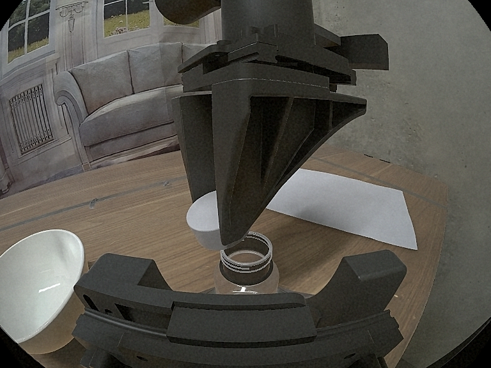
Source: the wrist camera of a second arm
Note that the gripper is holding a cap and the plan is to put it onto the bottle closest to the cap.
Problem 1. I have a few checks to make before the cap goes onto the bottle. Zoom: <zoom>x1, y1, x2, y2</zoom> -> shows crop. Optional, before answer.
<zoom>150, 170, 320, 340</zoom>
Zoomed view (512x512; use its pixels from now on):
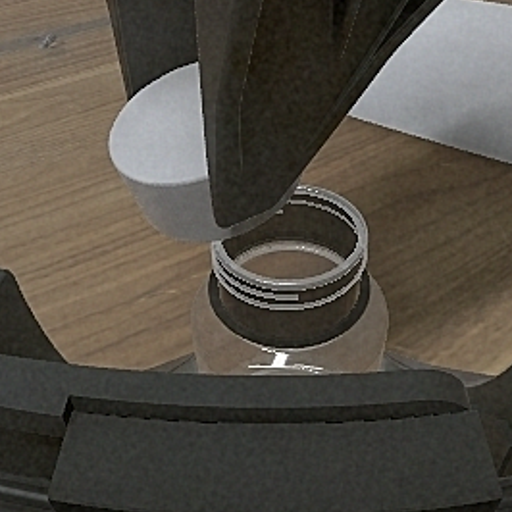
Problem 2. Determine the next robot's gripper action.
Swing the cap's top 14° right and 9° to the far side, pivoting on its bottom. Move the cap 14 mm right and 9 mm to the near side. Then guide it straight on.
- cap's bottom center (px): [220, 179]
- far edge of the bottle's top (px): [283, 181]
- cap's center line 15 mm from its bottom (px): [197, 128]
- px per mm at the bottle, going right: 4.8
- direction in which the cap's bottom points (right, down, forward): [0.24, 0.81, 0.54]
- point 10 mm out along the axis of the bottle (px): [288, 191]
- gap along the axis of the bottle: 7 mm
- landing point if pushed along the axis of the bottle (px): [222, 204]
